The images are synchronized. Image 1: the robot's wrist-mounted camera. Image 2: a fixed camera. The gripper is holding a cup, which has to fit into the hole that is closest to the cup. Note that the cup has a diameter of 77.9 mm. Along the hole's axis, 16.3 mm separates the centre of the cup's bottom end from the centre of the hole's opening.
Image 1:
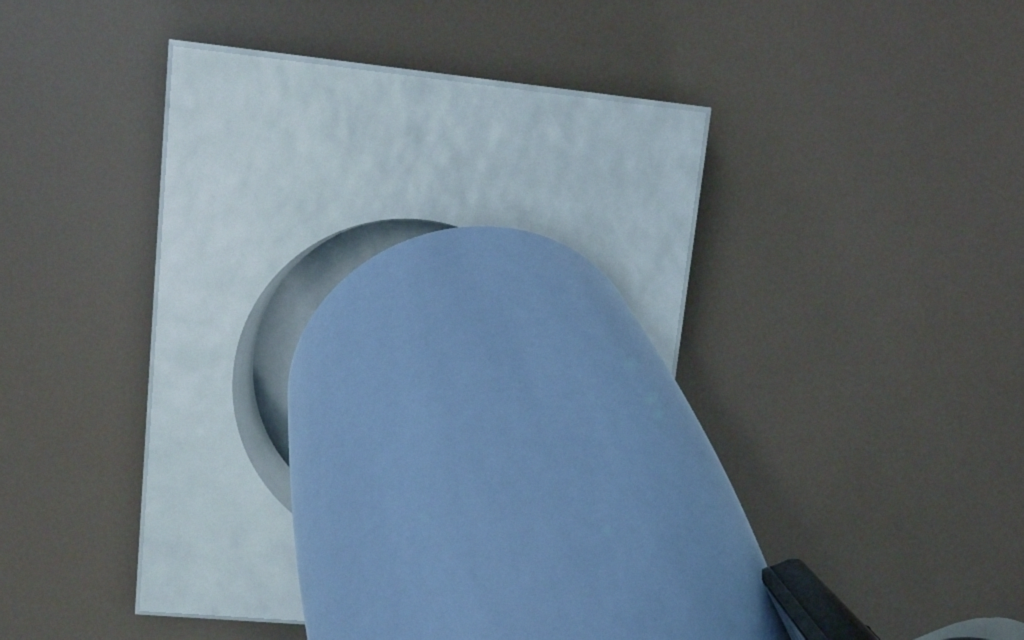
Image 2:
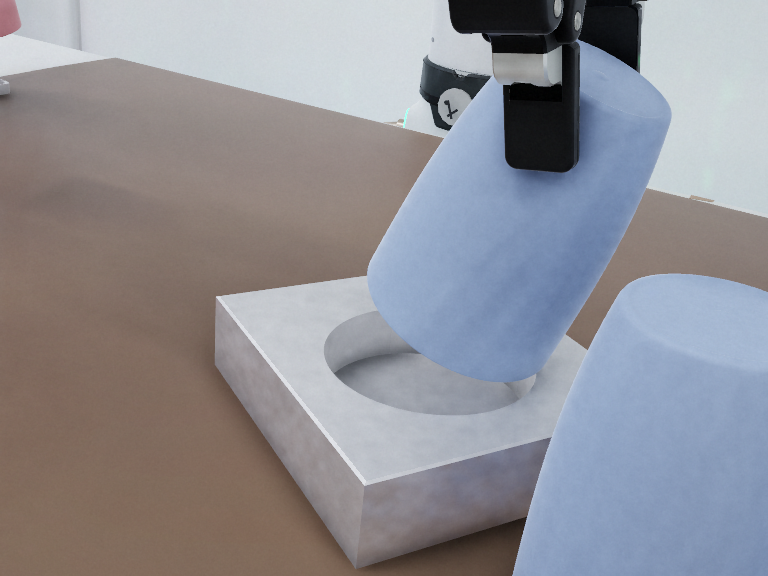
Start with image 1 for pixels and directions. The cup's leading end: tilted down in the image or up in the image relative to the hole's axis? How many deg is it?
Up, 19.9 degrees
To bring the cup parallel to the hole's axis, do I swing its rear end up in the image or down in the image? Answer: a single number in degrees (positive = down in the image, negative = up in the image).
-19.9
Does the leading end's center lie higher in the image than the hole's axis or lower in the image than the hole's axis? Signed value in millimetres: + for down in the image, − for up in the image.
-3.1
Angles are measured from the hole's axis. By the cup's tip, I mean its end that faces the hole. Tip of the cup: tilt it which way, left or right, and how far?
7.5° to the right
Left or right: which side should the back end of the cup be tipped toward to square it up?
Left
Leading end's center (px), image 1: (470, 390)
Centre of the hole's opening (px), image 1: (407, 390)
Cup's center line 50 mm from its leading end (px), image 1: (520, 547)
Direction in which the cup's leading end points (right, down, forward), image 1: [-0.21, -0.45, 0.87]
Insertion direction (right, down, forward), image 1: [-0.09, -0.13, 0.99]
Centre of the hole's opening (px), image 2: (430, 356)
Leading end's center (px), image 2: (459, 307)
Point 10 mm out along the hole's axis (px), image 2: (433, 333)
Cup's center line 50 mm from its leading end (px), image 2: (520, 207)
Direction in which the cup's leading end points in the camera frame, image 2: [-0.39, 0.73, 0.57]
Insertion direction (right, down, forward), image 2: [-0.09, 0.90, 0.42]
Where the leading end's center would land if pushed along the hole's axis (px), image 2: (454, 344)
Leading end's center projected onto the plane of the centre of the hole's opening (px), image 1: (468, 376)
